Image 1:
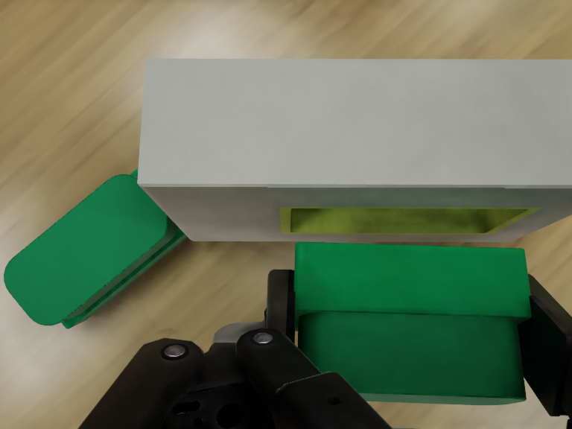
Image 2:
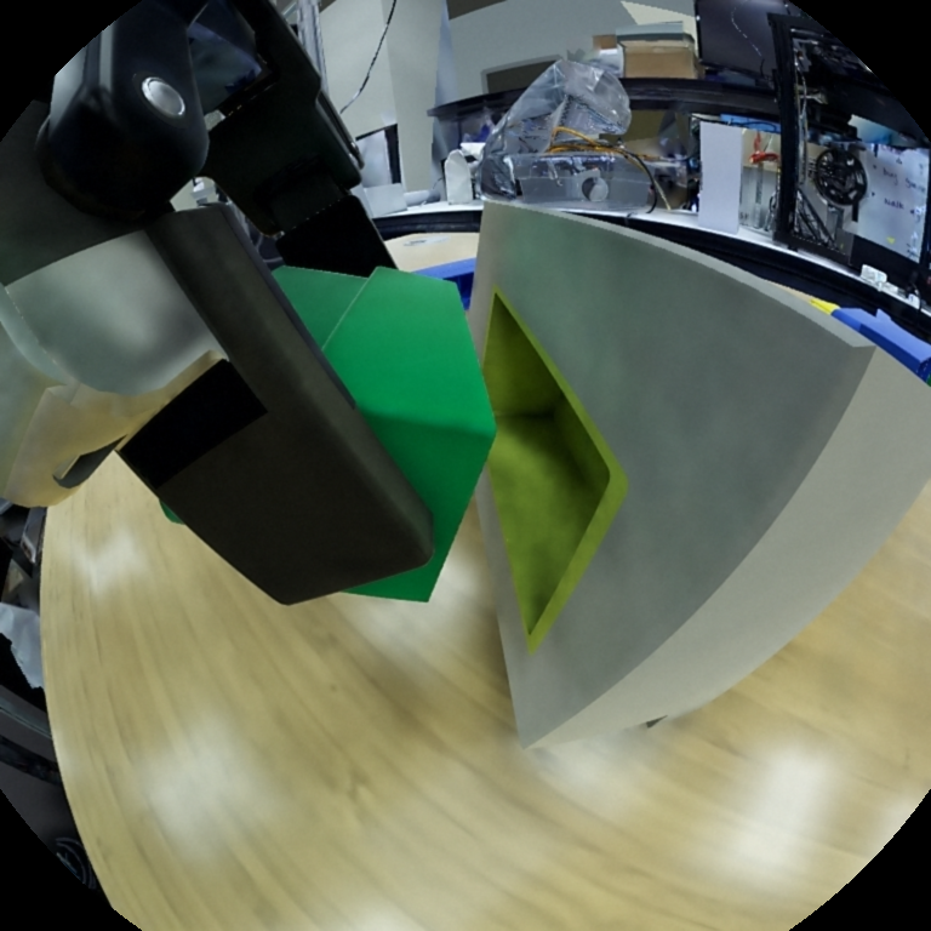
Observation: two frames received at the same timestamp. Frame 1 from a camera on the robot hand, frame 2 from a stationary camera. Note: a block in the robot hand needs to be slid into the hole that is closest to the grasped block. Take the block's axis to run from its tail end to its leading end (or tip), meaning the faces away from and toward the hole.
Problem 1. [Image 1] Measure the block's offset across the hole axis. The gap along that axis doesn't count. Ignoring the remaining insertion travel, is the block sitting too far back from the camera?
No.
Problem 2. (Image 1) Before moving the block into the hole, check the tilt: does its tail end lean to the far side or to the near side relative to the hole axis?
near side
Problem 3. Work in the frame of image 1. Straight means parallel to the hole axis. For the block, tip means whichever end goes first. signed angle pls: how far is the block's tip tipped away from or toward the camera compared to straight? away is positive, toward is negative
+9.6°
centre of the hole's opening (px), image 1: [397, 222]
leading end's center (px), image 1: [399, 261]
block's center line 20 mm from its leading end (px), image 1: [402, 328]
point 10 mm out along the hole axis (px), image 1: [399, 253]
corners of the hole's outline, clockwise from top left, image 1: [291, 208], [529, 209], [485, 233], [290, 232]
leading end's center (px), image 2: [444, 402]
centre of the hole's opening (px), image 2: [511, 428]
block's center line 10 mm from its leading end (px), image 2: [389, 392]
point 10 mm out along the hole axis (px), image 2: [459, 426]
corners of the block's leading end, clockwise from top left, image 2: [456, 282], [498, 431], [427, 605], [425, 393]
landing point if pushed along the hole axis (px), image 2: [515, 406]
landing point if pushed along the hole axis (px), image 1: [397, 218]
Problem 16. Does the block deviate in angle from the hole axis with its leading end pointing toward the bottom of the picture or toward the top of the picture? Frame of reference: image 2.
down
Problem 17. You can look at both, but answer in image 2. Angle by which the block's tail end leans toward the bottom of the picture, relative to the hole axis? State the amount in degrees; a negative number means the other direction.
-8.9
